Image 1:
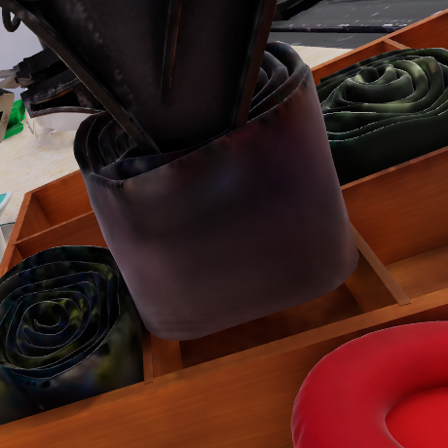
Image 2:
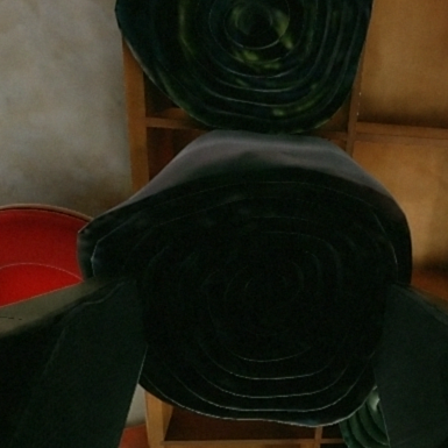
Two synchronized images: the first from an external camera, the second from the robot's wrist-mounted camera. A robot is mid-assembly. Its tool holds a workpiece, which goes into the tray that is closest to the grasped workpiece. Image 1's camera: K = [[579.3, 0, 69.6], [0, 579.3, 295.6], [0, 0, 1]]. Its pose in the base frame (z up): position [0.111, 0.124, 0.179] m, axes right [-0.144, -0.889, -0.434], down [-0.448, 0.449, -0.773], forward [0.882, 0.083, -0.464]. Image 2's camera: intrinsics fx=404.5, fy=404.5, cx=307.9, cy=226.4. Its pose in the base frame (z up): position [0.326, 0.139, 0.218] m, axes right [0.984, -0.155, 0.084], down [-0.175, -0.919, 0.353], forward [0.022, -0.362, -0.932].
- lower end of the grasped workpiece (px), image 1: [237, 265]
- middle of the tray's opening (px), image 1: [245, 279]
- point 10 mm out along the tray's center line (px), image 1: [237, 258]
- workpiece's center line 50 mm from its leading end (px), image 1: [193, 155]
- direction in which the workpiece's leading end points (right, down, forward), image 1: [0.45, 0.77, 0.45]
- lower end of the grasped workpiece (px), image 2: [265, 226]
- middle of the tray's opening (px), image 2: [246, 226]
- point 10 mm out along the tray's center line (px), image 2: [245, 234]
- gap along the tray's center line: 2.0 mm
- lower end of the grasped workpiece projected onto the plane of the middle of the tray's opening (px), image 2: [265, 224]
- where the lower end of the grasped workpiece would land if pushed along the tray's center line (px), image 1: [238, 269]
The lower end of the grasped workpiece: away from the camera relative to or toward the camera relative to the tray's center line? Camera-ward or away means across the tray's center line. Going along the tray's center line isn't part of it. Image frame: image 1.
away
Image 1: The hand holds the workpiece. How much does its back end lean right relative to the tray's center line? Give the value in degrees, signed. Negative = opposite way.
-1
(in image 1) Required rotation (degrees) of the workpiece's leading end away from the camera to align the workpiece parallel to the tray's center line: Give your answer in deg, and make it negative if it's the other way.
0
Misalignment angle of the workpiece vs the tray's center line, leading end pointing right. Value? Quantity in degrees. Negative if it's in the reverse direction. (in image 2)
0
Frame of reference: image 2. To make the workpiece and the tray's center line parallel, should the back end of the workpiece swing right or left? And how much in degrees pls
0°
